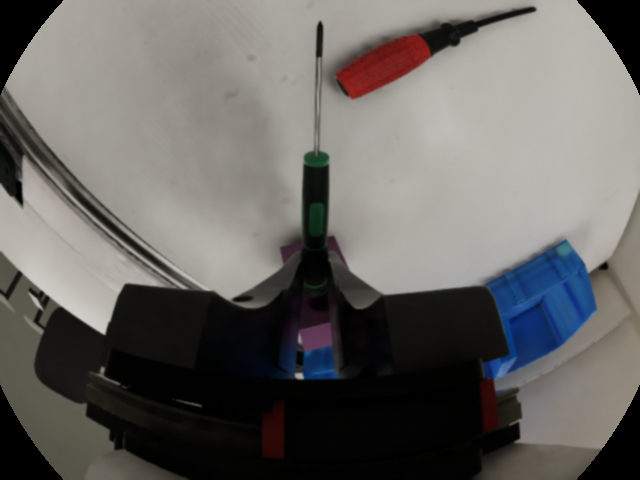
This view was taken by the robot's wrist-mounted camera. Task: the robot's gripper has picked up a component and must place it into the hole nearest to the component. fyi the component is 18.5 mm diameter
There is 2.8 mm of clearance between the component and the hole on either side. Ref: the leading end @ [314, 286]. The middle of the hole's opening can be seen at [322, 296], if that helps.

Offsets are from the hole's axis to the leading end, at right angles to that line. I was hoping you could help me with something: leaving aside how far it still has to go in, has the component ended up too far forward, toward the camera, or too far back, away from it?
back
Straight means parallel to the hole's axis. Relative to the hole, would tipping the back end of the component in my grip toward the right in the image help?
No
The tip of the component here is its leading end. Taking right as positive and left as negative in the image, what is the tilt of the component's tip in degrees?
-3°
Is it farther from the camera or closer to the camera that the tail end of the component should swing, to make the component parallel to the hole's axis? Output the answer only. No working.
farther
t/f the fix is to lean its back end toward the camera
false
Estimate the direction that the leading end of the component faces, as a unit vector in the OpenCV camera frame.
[-0.03, 0.65, 0.76]
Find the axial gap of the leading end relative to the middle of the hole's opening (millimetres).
10 mm
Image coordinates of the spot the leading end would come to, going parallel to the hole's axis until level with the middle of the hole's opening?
[314, 294]
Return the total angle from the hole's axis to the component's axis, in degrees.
6°
